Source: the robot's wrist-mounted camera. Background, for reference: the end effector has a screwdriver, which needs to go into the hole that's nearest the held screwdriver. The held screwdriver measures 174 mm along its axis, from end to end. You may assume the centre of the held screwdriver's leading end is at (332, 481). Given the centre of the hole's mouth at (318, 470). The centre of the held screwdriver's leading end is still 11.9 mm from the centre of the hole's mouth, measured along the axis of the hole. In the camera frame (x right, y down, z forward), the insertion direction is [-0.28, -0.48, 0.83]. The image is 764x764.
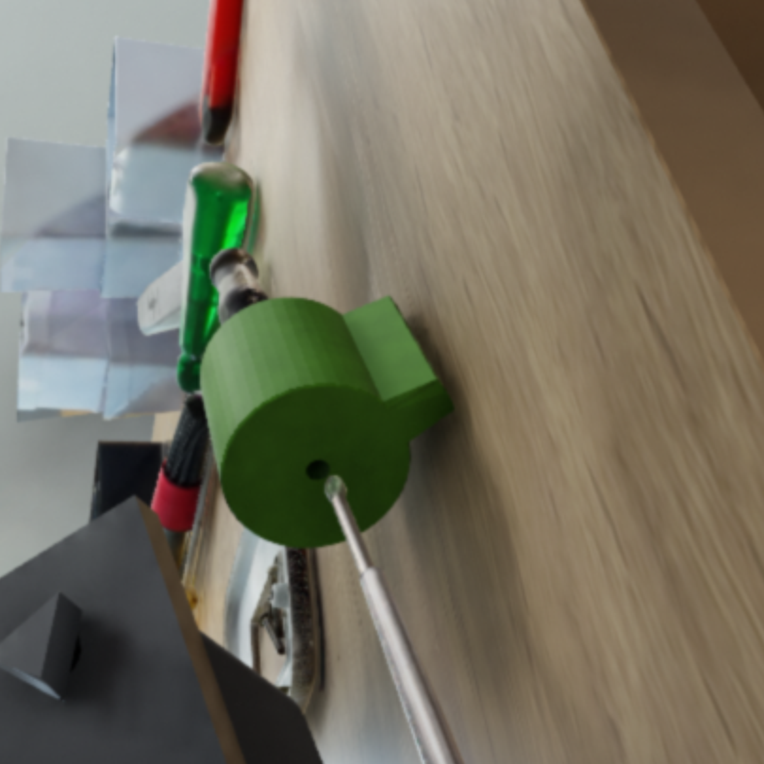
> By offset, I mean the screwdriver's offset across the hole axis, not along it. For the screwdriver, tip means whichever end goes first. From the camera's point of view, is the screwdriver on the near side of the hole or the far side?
The near side.

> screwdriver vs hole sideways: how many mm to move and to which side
2.1 mm, left

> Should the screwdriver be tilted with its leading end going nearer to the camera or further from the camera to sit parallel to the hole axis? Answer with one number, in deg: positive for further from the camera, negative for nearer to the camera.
1
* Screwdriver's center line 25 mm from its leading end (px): (360, 552)
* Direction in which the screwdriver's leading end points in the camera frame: [-0.29, -0.48, 0.83]
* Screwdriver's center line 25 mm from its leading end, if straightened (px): (358, 552)
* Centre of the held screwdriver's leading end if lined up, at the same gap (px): (328, 500)
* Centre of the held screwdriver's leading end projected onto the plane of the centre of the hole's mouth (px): (322, 452)
